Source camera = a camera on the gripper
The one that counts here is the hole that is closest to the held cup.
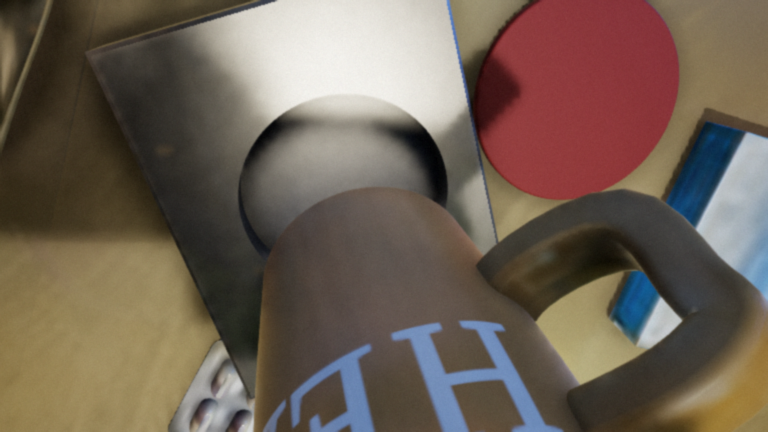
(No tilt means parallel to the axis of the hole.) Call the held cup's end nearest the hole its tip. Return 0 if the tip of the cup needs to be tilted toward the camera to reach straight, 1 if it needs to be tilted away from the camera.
1
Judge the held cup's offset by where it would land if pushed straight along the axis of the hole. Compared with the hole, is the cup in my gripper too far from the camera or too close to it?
It's too far from the camera.
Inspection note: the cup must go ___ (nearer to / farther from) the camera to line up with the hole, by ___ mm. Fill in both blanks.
Nearer to, 25 mm
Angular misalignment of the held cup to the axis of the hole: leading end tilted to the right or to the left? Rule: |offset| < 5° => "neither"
neither
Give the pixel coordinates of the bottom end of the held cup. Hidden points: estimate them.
[367, 272]
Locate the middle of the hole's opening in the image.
[346, 198]
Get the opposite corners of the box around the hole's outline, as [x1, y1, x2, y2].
[238, 93, 447, 290]
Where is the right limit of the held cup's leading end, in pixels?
[461, 243]
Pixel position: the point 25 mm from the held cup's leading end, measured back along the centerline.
[381, 317]
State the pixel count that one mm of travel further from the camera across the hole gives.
2.5
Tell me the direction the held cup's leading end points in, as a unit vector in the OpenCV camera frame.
[-0.21, -0.53, 0.82]
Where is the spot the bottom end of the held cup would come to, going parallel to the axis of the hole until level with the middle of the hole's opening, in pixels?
[362, 256]
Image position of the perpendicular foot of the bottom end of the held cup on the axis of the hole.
[349, 211]
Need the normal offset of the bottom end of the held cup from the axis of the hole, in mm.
25
